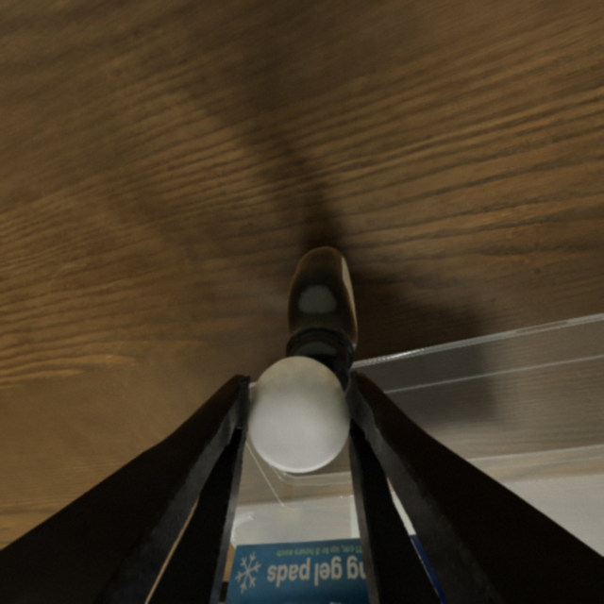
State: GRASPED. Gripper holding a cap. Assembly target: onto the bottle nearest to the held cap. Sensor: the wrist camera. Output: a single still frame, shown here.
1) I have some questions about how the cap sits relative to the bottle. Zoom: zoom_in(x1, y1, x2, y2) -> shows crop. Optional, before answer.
zoom_in(200, 310, 400, 510)
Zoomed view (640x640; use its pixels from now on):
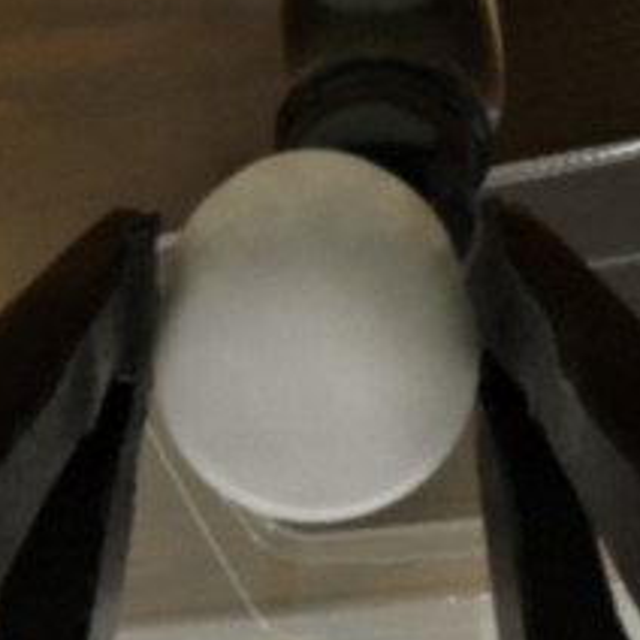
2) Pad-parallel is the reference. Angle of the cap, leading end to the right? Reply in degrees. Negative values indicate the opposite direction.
-1
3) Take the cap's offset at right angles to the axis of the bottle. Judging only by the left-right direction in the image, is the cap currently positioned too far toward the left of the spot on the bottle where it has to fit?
Yes
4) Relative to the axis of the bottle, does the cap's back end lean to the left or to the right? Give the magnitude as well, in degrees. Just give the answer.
6° right
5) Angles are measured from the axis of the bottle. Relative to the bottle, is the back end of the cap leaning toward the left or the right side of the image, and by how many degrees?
Toward the right side, 6 degrees
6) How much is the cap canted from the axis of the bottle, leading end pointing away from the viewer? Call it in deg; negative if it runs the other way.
24
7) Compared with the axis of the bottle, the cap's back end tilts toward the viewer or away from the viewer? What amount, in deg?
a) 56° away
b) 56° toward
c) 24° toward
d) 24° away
c
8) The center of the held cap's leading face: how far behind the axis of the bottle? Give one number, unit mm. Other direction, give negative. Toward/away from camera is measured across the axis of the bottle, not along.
0.7
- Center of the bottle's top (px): (373, 221)
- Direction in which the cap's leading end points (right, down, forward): [-0.03, -0.04, 1.00]
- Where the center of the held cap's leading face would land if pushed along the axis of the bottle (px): (324, 218)
